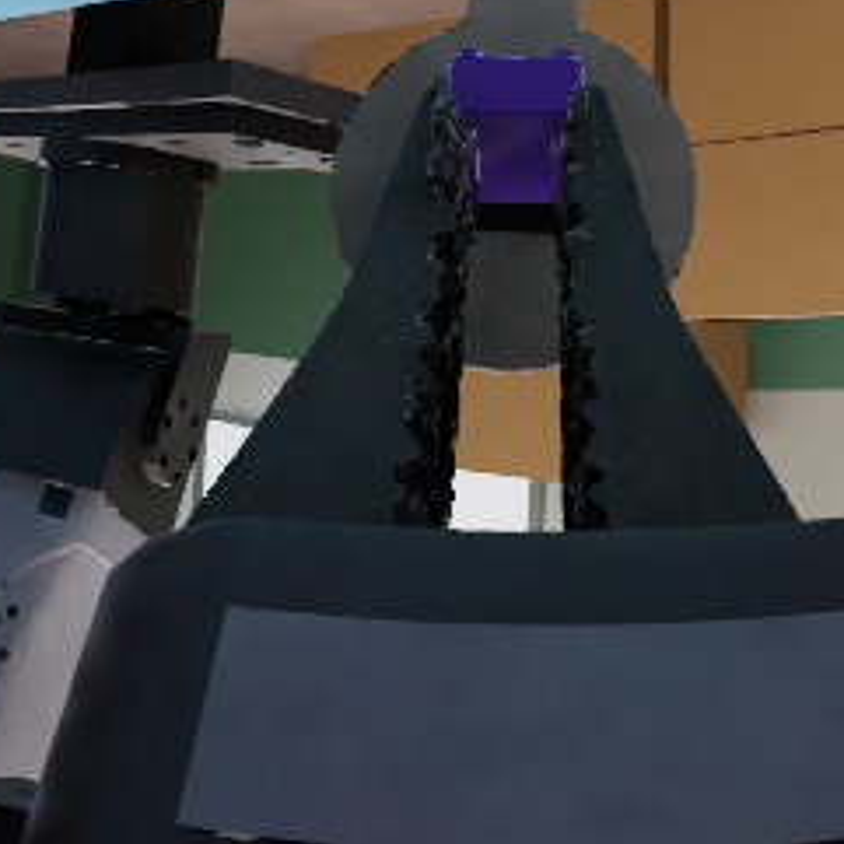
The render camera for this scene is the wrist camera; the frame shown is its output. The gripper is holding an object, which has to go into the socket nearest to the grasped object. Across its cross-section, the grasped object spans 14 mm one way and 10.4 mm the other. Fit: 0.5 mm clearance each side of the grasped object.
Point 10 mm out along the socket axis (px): (512, 183)
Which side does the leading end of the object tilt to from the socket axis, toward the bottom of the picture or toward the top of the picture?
Down
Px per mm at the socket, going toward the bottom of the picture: 7.1
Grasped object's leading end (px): (516, 178)
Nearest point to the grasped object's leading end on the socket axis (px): (512, 173)
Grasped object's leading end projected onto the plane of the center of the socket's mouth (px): (517, 196)
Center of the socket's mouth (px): (513, 192)
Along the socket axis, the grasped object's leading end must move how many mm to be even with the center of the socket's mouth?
Hard to tell when looking along the axis: roughly 8 to 26 mm. A side view would settle it.
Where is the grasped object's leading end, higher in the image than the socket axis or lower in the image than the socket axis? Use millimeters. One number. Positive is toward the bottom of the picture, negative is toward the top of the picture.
0.6
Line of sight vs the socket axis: 6 deg
